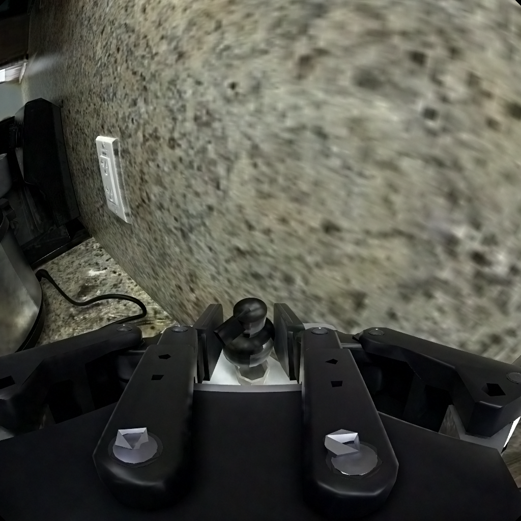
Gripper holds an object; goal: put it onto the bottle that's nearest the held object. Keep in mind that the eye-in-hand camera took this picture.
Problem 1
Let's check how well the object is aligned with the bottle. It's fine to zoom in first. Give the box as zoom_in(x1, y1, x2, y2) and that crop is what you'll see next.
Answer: zoom_in(180, 300, 300, 420)
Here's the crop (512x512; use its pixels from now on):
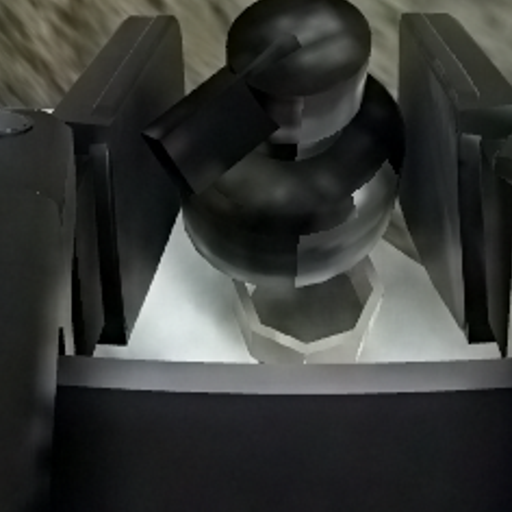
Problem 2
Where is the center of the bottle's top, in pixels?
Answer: [308, 285]
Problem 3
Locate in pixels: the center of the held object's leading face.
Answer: [288, 199]
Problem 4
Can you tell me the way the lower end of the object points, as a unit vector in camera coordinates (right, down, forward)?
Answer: [-0.07, 0.77, 0.64]
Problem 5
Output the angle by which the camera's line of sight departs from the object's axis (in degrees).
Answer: 31
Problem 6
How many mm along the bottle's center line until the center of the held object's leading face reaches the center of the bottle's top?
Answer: 19 mm
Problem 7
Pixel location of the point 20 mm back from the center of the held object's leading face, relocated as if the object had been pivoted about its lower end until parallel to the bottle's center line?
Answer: [298, 101]
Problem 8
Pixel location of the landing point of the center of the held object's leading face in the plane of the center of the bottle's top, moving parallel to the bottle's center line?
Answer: [281, 271]
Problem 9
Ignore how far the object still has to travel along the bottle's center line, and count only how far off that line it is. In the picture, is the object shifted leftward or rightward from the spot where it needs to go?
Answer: It's shifted leftward.
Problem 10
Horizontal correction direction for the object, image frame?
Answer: right
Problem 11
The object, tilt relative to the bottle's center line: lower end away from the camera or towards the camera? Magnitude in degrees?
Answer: 0°
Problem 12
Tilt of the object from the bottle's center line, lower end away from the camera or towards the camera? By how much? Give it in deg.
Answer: 0°
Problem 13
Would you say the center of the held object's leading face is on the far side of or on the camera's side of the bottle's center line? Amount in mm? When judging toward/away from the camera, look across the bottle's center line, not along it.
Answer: 2 mm to the far side
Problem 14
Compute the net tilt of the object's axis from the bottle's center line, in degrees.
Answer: 1
